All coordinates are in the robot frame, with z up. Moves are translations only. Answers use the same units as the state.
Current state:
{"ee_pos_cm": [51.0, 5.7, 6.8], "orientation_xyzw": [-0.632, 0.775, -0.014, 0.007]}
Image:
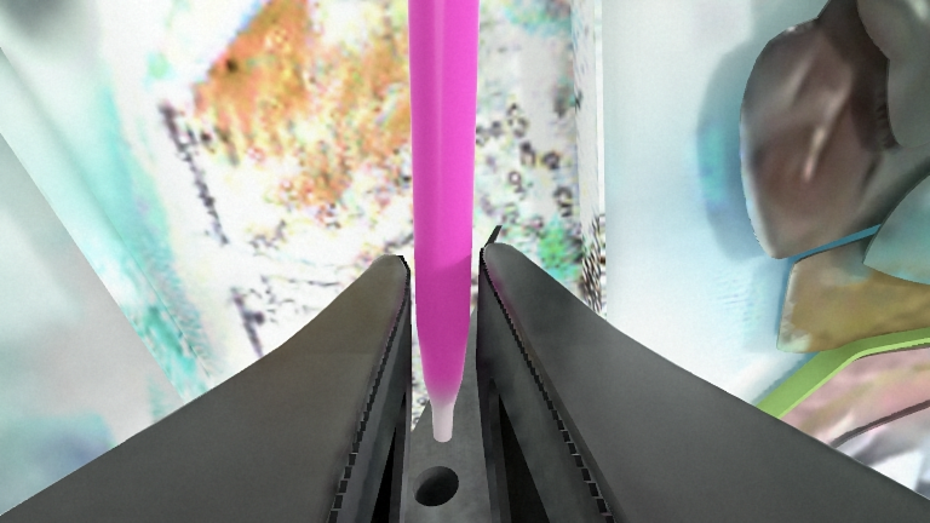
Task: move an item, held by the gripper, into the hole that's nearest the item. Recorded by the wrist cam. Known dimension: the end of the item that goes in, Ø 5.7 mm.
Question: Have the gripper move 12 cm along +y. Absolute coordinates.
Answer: [51.0, 17.7, 6.8]
